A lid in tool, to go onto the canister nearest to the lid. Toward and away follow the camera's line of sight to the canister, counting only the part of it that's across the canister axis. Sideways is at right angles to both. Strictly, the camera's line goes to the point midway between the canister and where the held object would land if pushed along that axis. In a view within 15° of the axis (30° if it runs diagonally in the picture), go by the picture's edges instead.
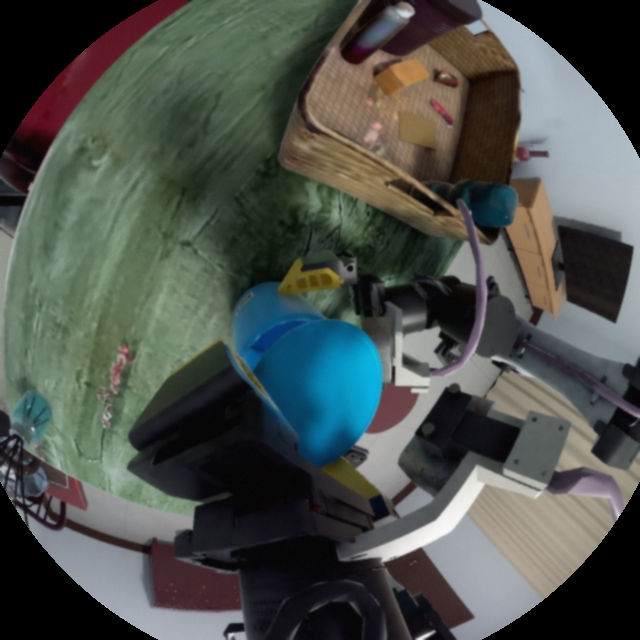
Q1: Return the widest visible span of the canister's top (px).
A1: 105 px
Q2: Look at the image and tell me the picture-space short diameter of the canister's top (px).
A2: 86 px
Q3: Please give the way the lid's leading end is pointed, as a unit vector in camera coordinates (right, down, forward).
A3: [-0.57, -0.12, 0.81]
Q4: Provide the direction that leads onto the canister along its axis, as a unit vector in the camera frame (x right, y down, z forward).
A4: [-0.35, -0.36, 0.86]
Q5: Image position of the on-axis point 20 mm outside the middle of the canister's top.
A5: (302, 381)
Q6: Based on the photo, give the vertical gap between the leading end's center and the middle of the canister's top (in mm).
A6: 62.3 mm
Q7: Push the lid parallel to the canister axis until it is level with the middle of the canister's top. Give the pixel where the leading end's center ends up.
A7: (294, 352)
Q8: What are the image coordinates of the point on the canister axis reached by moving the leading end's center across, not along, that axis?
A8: (321, 417)
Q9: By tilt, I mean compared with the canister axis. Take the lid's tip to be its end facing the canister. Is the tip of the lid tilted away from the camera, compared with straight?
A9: Yes
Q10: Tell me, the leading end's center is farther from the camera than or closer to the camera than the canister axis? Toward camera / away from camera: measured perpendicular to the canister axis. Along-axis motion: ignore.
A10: Closer
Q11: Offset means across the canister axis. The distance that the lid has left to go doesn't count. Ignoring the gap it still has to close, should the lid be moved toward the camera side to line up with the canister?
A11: No
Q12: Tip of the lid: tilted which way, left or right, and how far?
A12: 18° to the left
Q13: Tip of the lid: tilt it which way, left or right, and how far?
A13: 18° to the right
